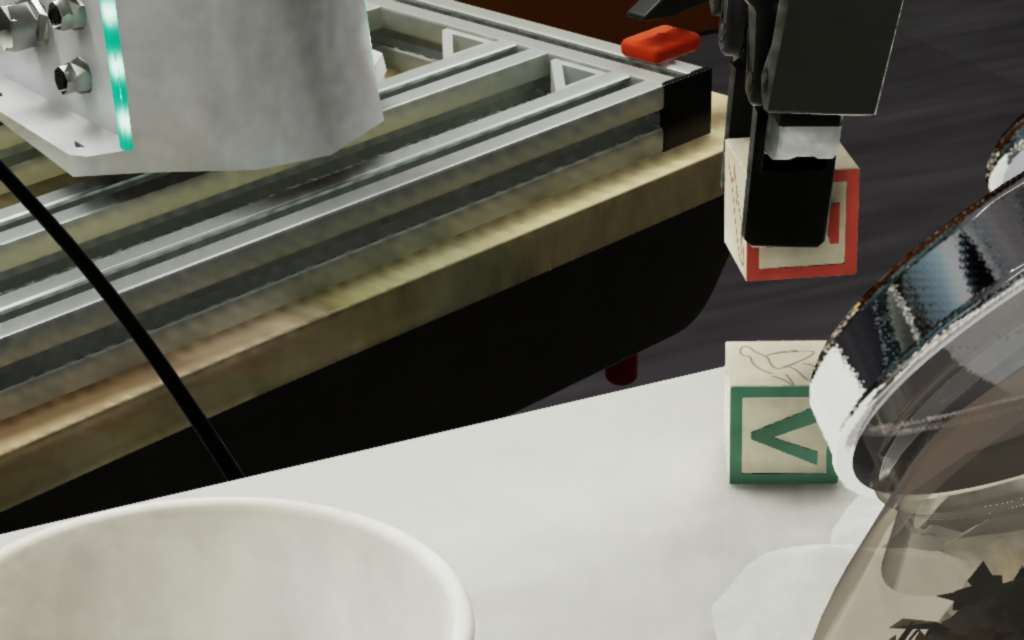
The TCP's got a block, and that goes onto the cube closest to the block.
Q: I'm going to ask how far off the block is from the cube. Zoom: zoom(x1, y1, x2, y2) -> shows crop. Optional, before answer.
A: zoom(670, 130, 980, 440)
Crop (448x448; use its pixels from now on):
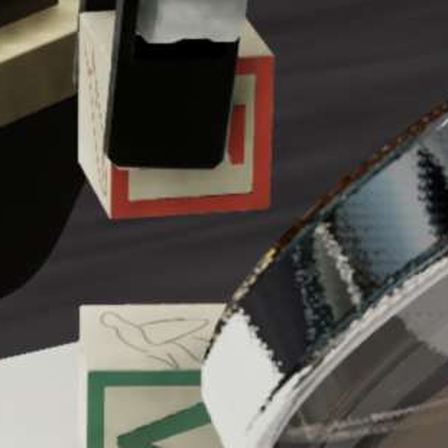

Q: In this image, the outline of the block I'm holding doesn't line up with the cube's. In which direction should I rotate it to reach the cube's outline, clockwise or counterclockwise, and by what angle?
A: Clockwise, 8.7°.

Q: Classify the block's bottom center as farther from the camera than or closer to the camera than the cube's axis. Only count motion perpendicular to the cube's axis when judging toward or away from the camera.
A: closer

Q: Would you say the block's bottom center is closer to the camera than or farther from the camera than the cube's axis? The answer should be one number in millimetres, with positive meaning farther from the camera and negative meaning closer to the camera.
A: -1.7

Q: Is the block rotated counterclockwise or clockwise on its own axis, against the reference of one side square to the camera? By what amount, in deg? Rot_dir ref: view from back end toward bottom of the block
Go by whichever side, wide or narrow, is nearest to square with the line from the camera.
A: counterclockwise, 12.8°

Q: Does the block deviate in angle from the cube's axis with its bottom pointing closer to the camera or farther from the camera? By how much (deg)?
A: closer, 0.6°

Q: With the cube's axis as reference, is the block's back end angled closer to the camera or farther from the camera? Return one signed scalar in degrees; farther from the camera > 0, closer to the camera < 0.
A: +0.6

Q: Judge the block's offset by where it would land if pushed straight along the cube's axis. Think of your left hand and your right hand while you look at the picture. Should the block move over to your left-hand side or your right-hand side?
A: It should move over to the left-hand side.

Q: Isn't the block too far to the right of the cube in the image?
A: Yes

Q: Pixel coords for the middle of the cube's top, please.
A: [161, 335]

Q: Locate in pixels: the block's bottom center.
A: [172, 184]

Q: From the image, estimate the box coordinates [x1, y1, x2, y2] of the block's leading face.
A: [77, 151, 270, 220]

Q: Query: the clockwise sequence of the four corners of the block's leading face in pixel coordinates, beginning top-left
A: [77, 161], [231, 151], [270, 209], [109, 220]

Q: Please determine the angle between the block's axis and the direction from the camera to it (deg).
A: 68.8°

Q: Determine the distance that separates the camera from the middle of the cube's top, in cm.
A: 68.5 cm

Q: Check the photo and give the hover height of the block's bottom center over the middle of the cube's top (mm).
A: 31.4 mm

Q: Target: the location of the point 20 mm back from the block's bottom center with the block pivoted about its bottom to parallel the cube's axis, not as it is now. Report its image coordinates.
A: [174, 83]

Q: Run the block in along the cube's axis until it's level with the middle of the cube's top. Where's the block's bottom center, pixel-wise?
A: [168, 339]

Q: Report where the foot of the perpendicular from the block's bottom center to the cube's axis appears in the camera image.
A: [164, 181]

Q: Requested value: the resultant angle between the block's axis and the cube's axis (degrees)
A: 0.6°
